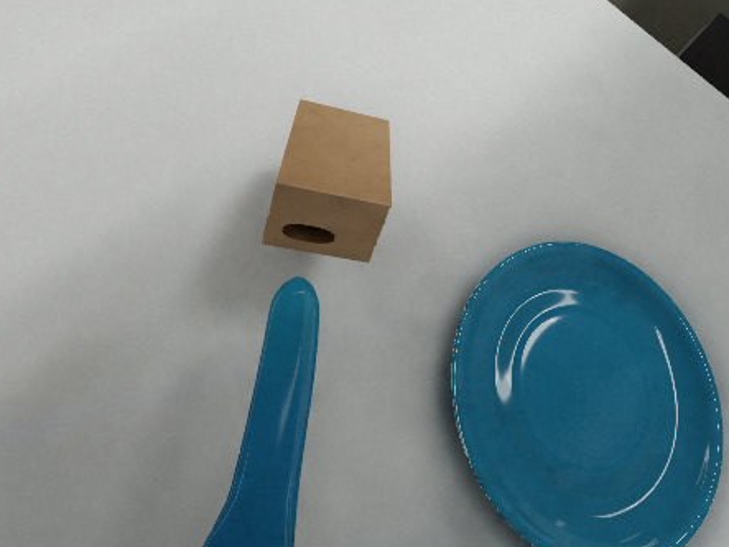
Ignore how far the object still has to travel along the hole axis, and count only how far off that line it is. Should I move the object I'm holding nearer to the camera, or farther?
I should move it nearer.
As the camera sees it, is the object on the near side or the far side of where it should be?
the far side
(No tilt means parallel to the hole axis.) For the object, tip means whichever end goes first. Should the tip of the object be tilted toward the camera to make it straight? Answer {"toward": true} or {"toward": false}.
{"toward": false}
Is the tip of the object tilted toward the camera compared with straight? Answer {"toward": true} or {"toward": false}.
{"toward": true}
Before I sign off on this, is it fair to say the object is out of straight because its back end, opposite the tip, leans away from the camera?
Yes
